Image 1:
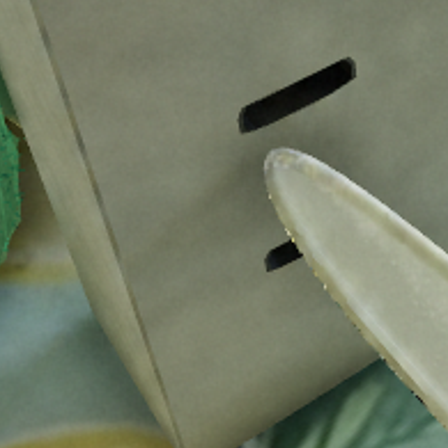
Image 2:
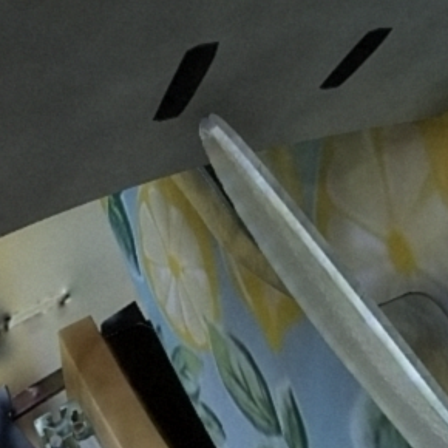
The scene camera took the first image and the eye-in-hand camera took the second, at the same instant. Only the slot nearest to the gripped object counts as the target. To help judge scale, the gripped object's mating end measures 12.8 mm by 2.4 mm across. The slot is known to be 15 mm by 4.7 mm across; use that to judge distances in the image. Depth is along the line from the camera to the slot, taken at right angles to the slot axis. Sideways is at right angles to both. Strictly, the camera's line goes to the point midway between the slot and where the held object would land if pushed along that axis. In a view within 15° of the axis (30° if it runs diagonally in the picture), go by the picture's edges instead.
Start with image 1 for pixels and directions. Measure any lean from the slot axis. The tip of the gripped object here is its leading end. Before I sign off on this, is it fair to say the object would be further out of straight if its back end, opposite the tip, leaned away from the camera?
Yes
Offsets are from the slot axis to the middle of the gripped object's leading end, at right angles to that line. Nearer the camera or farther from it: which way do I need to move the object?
Nearer the camera.
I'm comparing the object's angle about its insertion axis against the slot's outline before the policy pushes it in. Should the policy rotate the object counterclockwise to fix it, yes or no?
No.
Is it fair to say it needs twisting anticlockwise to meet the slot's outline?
No
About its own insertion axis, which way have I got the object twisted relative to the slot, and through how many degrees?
Counterclockwise, through 8 degrees.
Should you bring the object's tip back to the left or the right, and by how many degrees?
The right, 4°
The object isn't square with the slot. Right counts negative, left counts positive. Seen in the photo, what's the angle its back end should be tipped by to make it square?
4°
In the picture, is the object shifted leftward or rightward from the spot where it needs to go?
It's shifted leftward.
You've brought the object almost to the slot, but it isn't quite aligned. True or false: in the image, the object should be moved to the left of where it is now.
False
